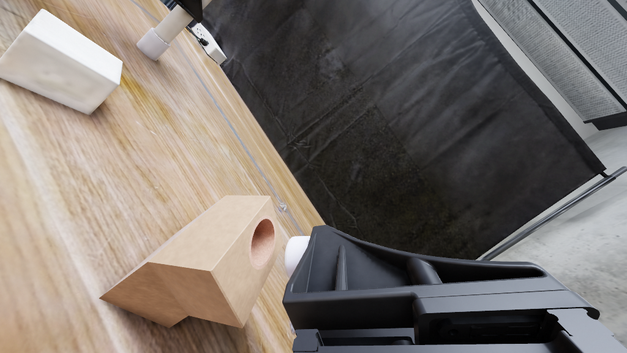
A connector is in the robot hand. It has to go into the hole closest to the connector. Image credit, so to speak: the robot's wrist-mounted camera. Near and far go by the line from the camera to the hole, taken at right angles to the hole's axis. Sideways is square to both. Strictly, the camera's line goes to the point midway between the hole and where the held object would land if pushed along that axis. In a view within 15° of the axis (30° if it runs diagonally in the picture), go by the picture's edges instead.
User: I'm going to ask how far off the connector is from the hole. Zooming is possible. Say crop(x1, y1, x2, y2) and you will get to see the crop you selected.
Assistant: crop(200, 190, 330, 320)
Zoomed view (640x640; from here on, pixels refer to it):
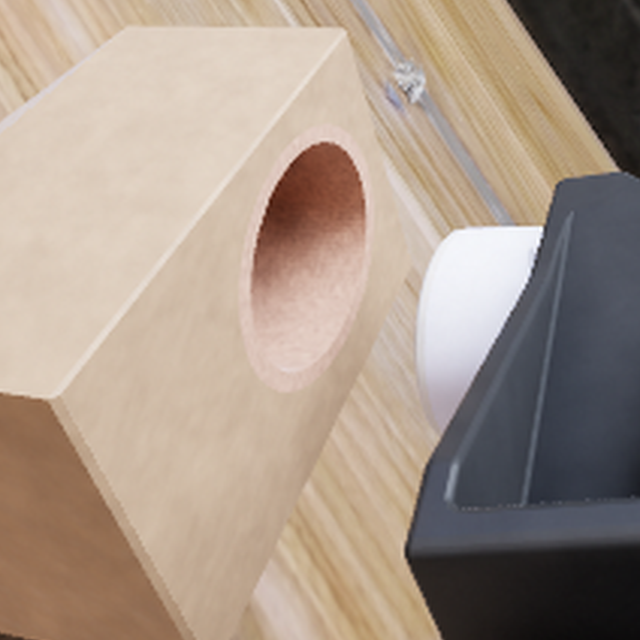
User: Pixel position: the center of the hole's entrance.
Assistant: (315, 252)
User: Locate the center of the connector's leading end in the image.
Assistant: (458, 332)
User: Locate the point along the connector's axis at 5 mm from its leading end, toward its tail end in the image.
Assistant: (485, 332)
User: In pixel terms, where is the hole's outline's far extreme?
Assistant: (363, 260)
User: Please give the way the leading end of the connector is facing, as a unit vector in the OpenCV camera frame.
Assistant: [-0.94, 0.12, 0.31]
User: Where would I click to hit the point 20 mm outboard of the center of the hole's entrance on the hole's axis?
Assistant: (422, 261)
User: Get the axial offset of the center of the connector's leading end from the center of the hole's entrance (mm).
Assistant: 23 mm
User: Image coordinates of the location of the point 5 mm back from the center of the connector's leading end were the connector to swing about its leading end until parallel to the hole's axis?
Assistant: (485, 335)
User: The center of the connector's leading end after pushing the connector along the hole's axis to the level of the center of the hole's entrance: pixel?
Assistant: (335, 318)
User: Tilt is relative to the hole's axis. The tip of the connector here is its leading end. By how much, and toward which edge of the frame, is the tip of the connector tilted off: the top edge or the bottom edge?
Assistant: 5° toward the bottom edge
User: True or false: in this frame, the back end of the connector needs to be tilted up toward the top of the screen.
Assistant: False
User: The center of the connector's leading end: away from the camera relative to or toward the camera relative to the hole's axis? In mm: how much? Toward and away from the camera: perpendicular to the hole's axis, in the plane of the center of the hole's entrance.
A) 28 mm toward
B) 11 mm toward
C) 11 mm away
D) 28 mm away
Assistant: C
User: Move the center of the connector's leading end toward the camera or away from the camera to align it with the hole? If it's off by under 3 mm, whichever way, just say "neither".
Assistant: Toward
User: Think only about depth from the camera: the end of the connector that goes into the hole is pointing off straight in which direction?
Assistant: Away from the camera
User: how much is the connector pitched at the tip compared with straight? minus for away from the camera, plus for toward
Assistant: -4°
